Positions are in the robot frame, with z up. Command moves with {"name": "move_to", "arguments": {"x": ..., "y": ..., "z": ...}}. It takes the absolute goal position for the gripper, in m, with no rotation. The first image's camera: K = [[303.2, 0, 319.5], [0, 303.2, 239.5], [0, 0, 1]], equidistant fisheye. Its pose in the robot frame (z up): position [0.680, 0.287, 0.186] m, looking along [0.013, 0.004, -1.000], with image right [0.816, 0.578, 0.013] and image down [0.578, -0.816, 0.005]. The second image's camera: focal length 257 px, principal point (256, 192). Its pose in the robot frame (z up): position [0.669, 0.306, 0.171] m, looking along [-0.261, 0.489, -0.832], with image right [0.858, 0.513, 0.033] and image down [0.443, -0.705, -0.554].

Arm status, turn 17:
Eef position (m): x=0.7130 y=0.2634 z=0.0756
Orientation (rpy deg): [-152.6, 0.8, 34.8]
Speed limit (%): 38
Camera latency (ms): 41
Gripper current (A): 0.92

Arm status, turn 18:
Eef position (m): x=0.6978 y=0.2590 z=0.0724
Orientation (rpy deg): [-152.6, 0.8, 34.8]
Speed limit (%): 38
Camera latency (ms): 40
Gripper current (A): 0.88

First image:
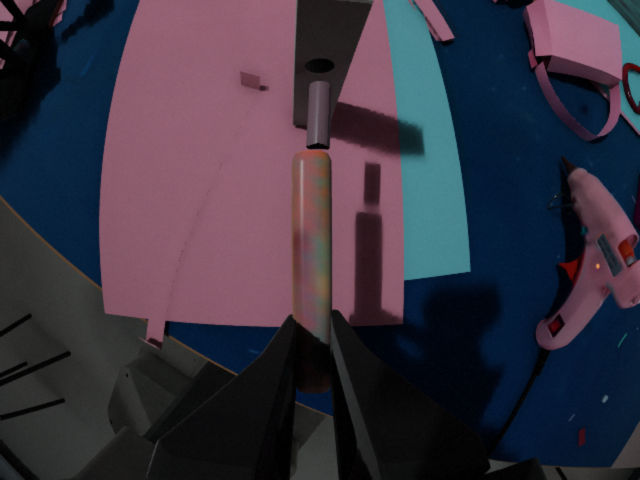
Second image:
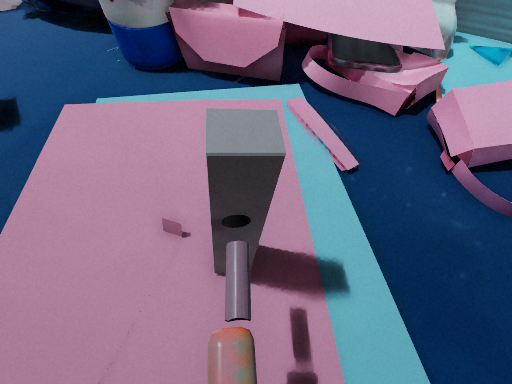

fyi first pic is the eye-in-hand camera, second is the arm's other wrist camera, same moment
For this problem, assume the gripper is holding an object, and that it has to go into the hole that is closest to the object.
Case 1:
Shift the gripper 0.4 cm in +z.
{"name": "move_to", "arguments": {"x": 0.6978, "y": 0.2590, "z": 0.0764}}
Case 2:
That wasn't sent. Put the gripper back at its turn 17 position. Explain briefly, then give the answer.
Now at x=0.6978 y=0.2590 z=0.0724
Move by x=0.0152 y=0.0044 z=0.0032
x: 0.6978 + 0.0152 = 0.7130
y: 0.2590 + 0.0044 = 0.2634
z: 0.0724 + 0.0032 = 0.0756
=> {"name": "move_to", "arguments": {"x": 0.7130, "y": 0.2634, "z": 0.0756}}
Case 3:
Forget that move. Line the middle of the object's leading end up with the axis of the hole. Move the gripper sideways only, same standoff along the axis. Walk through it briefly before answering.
Now at x=0.6978 y=0.2590 z=0.0724
Move by x=-0.0001 y=0.0000 z=-0.0026
x: 0.6978 - 0.0001 = 0.6977
y: 0.2590 + 0.0000 = 0.2590
z: 0.0724 - 0.0026 = 0.0698
=> {"name": "move_to", "arguments": {"x": 0.6977, "y": 0.2590, "z": 0.0698}}
